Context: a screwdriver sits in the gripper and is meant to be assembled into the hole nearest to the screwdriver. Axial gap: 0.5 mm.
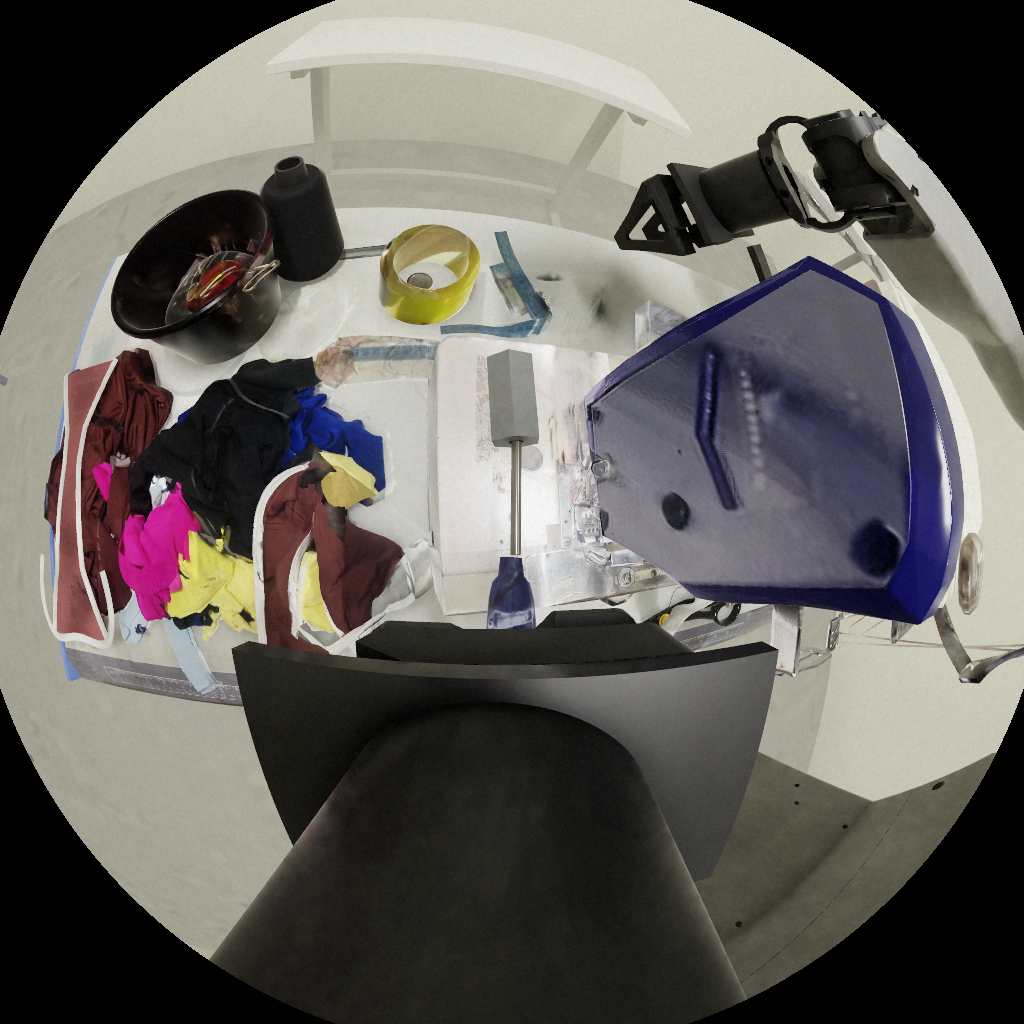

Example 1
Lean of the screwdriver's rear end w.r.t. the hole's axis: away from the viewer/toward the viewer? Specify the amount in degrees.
Toward, 5.6°
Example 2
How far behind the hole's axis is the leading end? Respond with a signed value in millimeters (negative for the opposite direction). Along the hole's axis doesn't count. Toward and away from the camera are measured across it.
-2.4
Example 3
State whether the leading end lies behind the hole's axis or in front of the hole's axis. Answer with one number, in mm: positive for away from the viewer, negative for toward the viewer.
-2.4
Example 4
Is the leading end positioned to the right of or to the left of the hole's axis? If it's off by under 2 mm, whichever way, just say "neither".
neither
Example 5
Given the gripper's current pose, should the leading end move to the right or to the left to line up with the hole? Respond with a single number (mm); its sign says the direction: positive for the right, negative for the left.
-0.3
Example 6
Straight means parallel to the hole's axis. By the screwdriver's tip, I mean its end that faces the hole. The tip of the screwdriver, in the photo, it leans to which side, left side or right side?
right
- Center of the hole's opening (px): [515, 442]
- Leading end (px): [516, 441]
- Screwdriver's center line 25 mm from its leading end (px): [516, 494]
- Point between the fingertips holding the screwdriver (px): [511, 652]
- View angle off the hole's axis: 76.3°
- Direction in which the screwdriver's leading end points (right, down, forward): [0.00, -0.99, 0.15]
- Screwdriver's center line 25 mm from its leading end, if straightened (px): [520, 495]
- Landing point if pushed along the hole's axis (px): [516, 440]
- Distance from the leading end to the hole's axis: 2.4 mm
